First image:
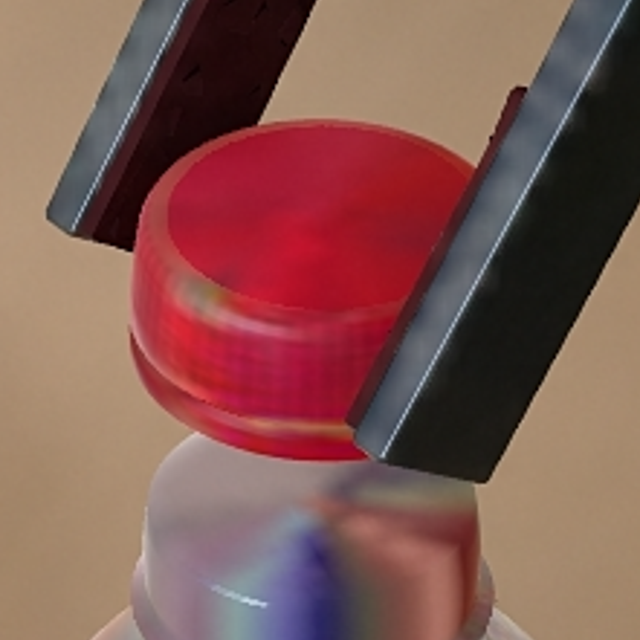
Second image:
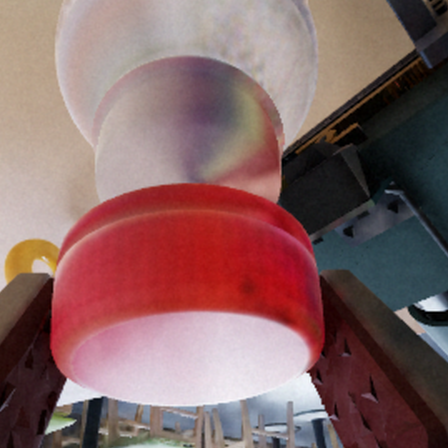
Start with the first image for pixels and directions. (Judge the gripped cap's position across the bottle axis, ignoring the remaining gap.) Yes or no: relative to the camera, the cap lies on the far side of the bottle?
Yes

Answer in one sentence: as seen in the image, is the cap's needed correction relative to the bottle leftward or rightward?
Its needed correction is leftward.
